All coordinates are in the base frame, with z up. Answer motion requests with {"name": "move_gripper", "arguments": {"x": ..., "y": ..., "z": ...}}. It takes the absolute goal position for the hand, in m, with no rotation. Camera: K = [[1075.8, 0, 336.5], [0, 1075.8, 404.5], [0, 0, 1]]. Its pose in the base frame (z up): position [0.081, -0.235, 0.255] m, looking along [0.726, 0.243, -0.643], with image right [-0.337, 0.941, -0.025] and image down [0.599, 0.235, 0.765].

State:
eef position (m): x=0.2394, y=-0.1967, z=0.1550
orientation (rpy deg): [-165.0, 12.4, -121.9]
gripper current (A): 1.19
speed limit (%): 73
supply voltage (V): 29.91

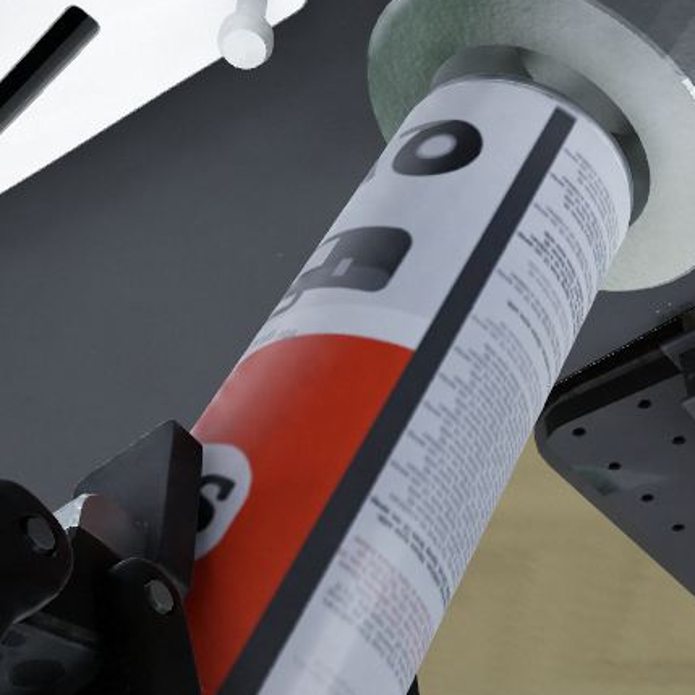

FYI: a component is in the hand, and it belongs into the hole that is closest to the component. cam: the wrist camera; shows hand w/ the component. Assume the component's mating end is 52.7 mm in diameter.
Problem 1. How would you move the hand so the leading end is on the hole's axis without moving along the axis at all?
{"name": "move_gripper", "arguments": {"x": 0.2391, "y": -0.1969, "z": 0.1550}}
